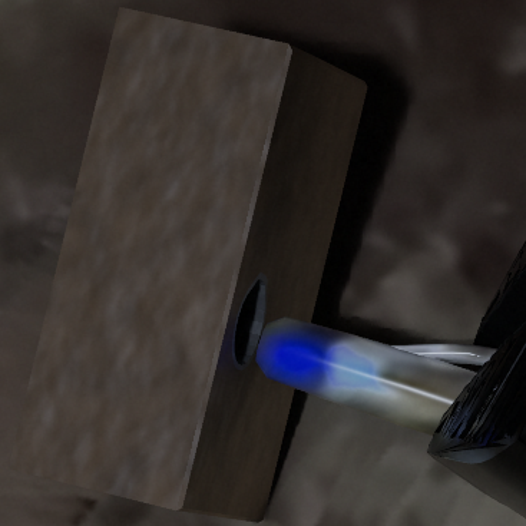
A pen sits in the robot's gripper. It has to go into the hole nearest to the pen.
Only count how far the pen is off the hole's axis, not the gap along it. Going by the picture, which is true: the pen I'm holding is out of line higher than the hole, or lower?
lower
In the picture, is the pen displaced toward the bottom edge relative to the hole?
Yes
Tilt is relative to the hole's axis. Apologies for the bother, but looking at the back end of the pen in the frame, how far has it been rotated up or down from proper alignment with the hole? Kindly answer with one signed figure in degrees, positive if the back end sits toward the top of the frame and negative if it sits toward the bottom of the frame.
-5°
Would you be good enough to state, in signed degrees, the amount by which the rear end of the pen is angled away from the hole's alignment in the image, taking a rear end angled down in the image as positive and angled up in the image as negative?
+5°
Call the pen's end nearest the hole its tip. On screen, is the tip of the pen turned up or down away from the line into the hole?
up
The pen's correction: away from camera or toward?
Toward the camera.
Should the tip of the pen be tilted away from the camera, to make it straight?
Yes
